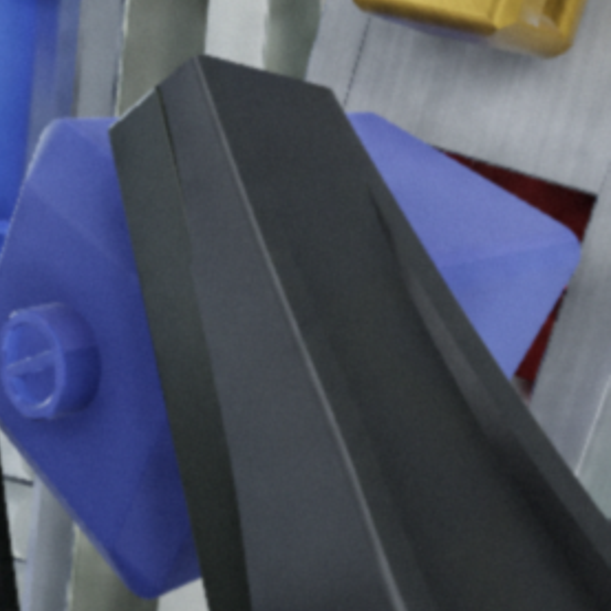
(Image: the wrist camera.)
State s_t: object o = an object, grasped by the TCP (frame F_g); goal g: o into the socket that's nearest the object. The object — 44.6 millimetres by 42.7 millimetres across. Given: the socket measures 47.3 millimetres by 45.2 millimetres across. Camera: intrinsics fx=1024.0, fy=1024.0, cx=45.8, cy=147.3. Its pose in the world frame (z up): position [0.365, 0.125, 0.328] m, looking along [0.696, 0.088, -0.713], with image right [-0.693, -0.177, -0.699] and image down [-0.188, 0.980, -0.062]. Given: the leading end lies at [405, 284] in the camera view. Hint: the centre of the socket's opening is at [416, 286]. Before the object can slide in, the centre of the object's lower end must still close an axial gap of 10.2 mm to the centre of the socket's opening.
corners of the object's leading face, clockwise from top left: [359, 102], [593, 241], [453, 478], [262, 317]
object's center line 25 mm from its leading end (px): [311, 304]
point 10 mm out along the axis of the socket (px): [389, 288]
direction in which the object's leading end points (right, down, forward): [0.78, -0.04, 0.63]
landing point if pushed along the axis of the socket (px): [432, 282]
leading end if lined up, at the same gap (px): [389, 288]

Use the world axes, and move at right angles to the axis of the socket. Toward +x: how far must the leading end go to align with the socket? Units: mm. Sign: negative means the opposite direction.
+2

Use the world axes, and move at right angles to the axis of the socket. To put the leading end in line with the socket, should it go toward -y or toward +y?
+y

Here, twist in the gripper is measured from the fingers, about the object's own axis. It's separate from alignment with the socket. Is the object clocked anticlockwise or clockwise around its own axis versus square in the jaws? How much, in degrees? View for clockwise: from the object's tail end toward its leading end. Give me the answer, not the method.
32° anticlockwise

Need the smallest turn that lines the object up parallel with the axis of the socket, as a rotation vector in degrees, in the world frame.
[7, -5, 0]

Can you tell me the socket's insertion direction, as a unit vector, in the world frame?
[0.00, 0.00, -1.00]

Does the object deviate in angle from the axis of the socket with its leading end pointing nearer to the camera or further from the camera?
nearer

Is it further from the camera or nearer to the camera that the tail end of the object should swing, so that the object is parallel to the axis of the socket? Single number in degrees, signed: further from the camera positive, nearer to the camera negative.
-7

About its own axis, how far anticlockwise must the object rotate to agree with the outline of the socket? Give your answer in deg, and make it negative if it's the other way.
+13

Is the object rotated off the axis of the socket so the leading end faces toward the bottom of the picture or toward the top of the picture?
up

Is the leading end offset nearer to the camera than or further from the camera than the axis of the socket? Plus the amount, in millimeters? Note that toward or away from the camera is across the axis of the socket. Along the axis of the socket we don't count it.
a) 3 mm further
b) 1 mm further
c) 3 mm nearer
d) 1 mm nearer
c

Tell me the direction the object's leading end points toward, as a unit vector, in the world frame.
[-0.09, -0.12, -0.99]
